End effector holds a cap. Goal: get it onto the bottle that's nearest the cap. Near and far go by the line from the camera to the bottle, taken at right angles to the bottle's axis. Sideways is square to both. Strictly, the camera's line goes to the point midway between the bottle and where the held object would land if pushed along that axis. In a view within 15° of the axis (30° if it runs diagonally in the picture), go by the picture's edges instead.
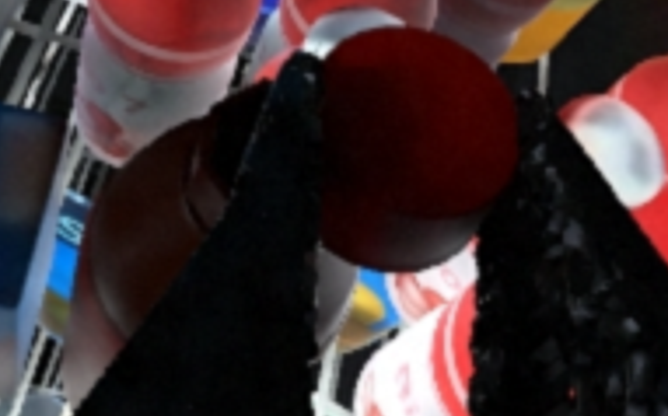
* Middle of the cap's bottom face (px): [386, 170]
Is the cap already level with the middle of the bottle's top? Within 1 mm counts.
No
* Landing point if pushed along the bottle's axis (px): [375, 183]
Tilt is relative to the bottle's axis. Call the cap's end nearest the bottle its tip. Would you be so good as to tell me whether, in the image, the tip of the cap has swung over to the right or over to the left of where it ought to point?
It has swung 5° over to the right.
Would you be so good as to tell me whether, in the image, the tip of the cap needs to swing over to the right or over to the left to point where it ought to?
It needs to swing 5° over to the left.
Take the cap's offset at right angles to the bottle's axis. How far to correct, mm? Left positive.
13.4 mm
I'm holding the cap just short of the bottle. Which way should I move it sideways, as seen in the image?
Left.
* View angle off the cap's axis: 32°
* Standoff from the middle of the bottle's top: 4.5 mm
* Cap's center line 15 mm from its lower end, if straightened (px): [427, 121]
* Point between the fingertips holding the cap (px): [408, 101]
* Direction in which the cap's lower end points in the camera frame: [-0.28, 0.51, 0.81]
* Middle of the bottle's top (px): [285, 150]
